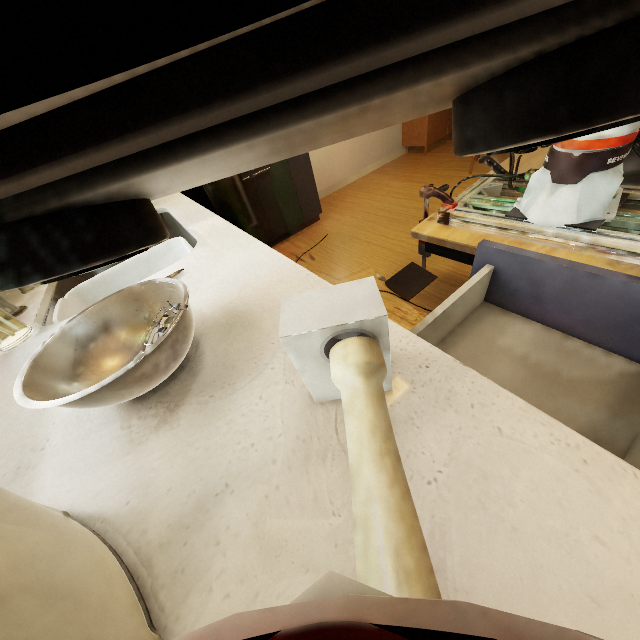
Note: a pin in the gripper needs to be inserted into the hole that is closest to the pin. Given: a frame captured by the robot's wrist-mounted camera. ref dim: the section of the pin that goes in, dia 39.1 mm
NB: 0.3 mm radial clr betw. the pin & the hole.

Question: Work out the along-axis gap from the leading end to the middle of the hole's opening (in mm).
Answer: 4 mm
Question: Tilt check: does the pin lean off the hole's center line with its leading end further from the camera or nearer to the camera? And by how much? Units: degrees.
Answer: nearer, 4°
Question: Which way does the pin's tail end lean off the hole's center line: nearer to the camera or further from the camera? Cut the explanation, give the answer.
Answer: further
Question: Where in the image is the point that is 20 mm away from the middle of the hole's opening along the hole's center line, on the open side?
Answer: (353,371)
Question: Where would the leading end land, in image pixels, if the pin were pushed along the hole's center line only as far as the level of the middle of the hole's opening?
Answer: (354,346)
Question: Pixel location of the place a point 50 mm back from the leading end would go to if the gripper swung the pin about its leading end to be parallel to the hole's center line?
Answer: (367,415)
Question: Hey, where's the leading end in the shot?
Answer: (354,350)
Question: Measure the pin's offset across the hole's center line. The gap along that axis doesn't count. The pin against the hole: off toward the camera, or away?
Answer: toward the camera
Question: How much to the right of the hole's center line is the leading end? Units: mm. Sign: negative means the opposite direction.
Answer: +4
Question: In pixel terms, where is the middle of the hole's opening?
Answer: (349,348)
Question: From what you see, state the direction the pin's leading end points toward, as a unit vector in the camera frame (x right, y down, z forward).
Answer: [-0.06, -0.76, 0.65]
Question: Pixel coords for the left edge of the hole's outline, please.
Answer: (324,353)
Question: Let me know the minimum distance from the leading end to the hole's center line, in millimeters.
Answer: 4 mm
